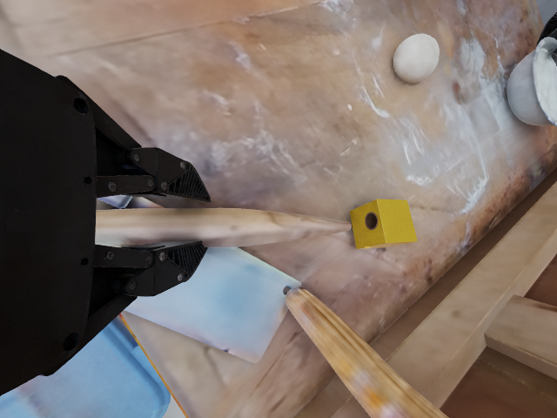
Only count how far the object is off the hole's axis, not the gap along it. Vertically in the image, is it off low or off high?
Low
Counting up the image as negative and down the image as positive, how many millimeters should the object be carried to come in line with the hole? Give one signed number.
-5 mm
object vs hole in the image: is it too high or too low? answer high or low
low
